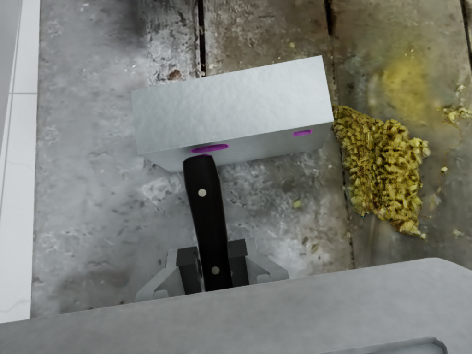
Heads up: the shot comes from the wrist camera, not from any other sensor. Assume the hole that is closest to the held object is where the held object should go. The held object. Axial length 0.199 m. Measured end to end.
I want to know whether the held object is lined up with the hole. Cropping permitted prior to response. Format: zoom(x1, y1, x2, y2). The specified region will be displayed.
zoom(110, 130, 260, 280)
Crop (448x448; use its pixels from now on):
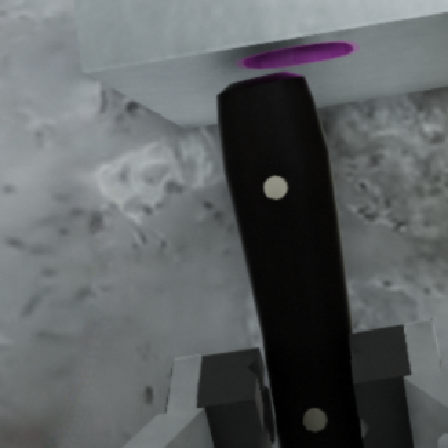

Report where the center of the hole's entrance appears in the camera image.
(298, 55)

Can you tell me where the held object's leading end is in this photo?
(263, 75)

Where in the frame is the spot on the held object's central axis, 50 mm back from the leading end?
(306, 358)

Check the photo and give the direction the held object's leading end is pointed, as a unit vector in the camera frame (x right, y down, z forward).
[-0.15, -0.99, -0.02]

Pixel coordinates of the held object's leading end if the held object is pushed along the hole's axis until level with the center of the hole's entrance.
(261, 61)

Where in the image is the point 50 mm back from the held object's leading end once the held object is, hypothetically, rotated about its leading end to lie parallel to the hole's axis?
(301, 364)

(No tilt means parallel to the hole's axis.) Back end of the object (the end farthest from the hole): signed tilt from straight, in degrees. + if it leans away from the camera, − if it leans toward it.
10°

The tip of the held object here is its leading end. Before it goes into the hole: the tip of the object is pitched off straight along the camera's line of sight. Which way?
Toward the lens

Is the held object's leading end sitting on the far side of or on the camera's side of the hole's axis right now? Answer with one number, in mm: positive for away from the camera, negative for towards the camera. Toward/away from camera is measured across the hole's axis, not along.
+0.3

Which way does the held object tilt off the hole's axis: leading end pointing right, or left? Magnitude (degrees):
Left, 1 degree
